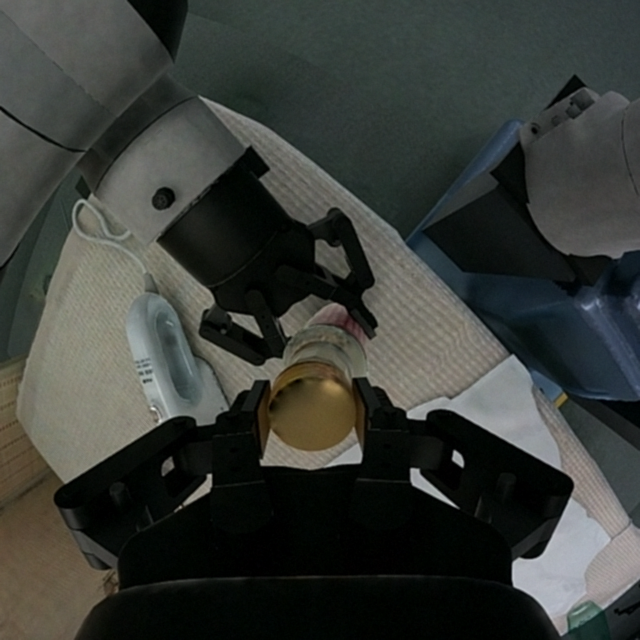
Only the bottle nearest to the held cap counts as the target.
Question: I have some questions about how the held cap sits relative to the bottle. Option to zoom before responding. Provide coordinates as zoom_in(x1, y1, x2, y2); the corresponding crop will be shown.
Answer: zoom_in(240, 320, 370, 450)
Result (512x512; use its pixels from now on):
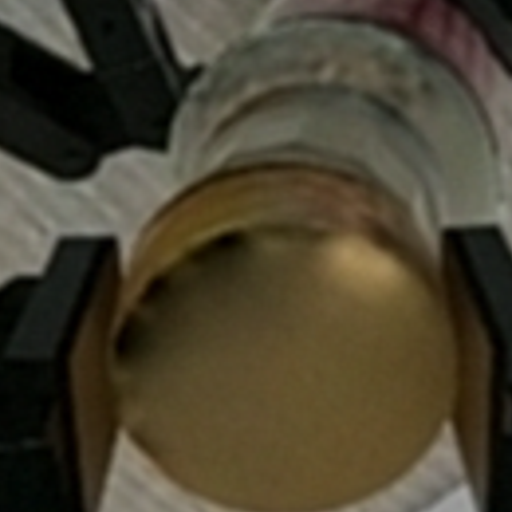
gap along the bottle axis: 8.1 mm

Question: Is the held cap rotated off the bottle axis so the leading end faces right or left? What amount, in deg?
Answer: left, 10°

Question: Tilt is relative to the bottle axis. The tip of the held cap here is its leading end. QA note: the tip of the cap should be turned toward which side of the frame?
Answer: Right
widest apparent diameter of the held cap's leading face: 322 px
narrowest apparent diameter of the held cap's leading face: 279 px

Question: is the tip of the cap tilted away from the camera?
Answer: no

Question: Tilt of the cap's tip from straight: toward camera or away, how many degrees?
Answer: Toward, 3°
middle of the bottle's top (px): (294, 268)
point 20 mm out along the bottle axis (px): (270, 329)

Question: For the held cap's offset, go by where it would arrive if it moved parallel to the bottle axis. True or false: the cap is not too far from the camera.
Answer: False
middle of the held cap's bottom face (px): (282, 308)
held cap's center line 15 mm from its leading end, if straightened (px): (263, 358)

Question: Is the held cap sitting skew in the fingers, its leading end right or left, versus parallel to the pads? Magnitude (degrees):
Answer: 0°
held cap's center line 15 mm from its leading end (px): (282, 370)
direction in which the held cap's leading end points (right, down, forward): [-0.02, -0.26, 0.96]
